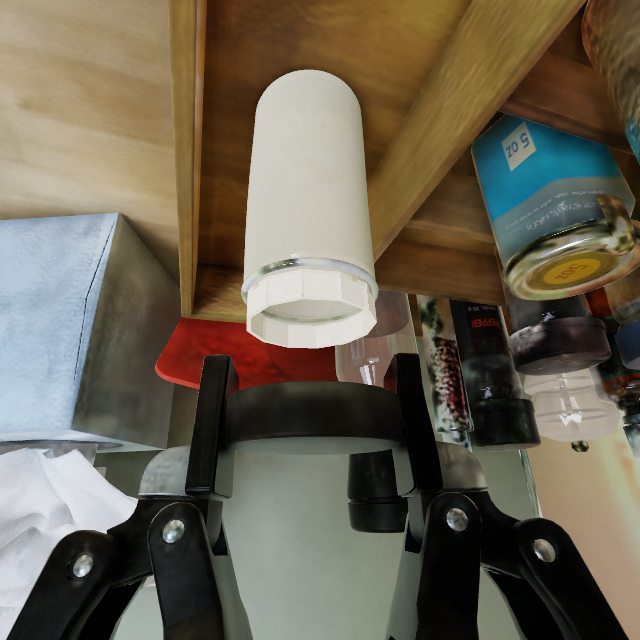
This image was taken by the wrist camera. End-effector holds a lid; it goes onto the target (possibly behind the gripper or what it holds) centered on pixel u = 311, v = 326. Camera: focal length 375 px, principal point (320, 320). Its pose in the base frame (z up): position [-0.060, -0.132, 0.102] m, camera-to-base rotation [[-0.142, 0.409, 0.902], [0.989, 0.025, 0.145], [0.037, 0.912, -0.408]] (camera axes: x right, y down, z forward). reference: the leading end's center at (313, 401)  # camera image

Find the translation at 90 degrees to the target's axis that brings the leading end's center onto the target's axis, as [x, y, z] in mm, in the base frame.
[6.4, 0.8, 0.0]

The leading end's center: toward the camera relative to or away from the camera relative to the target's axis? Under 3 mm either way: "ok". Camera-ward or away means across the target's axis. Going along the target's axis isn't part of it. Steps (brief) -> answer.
Leading end at (313, 401), target at (311, 326)
Gap along the axis ≈ 27.0 mm
Pushed straight on, it lands at (311, 319)
Its miss has a component of 7.6 px toward the camera
Scale that way ≈ 1.19 px/mm
Offset = 7.6 / 1.19 = 6.4 mm
So: Toward

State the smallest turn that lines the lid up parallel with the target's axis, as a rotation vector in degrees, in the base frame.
[-1, 0, 0]

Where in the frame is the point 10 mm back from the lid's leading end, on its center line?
(314, 436)

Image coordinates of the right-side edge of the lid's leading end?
(398, 399)

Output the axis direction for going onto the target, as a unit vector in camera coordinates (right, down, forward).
[-0.04, -0.91, 0.41]

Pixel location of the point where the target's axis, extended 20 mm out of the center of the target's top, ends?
(312, 383)

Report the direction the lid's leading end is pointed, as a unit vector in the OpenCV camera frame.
[-0.02, -0.91, 0.41]

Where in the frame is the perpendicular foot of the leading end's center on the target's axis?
(313, 405)

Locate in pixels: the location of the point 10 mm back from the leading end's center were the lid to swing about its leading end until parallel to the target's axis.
(314, 436)
